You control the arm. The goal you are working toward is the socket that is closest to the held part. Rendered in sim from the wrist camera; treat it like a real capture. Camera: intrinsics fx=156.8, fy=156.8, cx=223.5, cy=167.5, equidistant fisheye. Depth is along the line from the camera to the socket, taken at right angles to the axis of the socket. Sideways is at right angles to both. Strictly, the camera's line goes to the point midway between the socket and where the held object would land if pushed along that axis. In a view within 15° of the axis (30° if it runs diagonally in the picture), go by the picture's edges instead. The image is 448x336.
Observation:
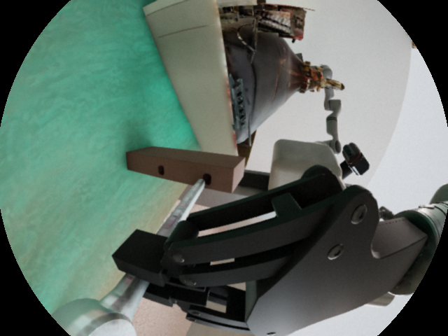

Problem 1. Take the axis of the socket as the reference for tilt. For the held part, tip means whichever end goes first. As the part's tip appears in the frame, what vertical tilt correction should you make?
Tip tilted down
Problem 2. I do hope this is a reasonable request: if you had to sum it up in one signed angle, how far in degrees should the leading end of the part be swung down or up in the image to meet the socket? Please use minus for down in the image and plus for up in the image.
-7°
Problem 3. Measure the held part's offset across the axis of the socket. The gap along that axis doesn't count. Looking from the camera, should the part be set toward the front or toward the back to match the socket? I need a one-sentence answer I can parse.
It should be set toward the front.
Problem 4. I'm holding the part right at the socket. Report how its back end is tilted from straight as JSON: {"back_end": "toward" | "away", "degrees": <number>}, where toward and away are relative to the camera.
{"back_end": "toward", "degrees": 11}
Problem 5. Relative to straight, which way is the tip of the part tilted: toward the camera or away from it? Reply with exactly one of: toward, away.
away
